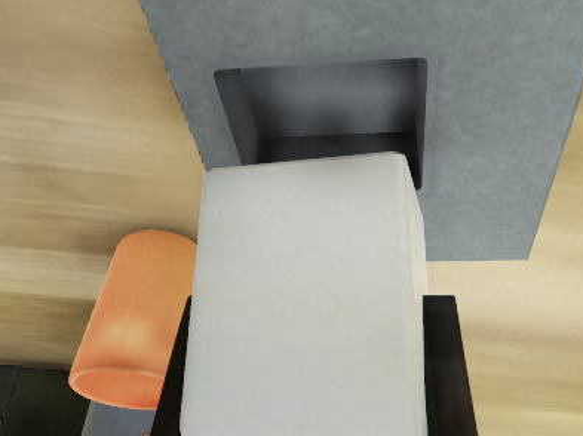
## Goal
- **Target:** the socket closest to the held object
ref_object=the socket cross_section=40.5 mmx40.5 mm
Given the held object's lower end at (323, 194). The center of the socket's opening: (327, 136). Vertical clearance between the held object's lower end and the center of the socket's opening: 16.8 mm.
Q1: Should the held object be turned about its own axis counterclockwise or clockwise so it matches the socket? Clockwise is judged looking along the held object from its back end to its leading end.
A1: clockwise
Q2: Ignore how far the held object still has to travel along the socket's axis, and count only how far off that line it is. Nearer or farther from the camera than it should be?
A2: nearer
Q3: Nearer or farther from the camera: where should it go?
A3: farther
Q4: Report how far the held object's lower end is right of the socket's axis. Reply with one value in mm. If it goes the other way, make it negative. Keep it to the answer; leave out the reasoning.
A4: 0
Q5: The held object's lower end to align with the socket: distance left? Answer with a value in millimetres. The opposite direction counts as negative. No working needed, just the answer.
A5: 0
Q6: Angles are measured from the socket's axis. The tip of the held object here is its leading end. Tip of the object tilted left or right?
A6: Left
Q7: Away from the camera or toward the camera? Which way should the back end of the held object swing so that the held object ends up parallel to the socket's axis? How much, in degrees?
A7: toward, 16 degrees
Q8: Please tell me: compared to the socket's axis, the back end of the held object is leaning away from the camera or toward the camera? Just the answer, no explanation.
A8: away
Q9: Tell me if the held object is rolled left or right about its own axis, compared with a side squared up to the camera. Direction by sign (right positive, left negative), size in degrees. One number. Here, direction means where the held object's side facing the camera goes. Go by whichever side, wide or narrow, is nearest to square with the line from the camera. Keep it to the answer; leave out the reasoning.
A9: -14
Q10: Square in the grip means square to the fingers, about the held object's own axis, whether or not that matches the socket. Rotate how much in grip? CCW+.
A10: -8°
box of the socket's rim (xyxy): [211, 57, 428, 196]
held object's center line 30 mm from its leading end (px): (322, 360)
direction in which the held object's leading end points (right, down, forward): [0.01, -0.91, 0.42]
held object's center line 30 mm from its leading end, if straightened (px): (317, 348)
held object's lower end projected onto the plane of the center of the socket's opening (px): (325, 129)
